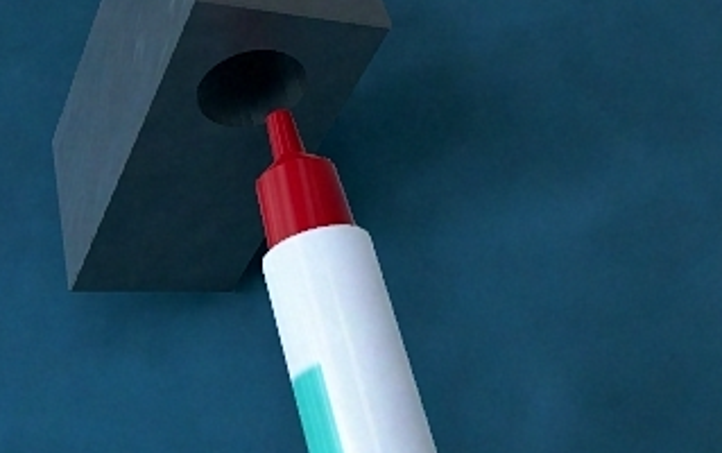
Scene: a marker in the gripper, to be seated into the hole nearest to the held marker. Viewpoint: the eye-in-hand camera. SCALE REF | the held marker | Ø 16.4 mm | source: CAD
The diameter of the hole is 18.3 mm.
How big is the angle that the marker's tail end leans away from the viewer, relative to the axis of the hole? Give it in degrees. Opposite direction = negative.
11
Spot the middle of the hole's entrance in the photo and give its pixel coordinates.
[252, 90]
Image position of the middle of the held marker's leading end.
[278, 115]
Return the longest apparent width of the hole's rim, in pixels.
113
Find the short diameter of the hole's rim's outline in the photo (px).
74
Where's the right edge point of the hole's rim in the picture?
[306, 74]
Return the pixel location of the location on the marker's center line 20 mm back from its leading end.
[310, 229]
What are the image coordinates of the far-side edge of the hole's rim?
[262, 124]
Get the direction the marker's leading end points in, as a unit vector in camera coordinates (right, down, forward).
[-0.26, -0.85, 0.46]
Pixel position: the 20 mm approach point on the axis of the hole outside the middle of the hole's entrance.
[279, 187]
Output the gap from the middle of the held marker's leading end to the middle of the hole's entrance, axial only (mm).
6
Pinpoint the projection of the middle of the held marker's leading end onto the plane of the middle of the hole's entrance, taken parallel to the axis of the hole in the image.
[269, 85]
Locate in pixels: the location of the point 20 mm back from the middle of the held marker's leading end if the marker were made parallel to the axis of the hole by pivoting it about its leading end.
[308, 217]
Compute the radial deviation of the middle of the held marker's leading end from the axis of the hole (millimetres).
3
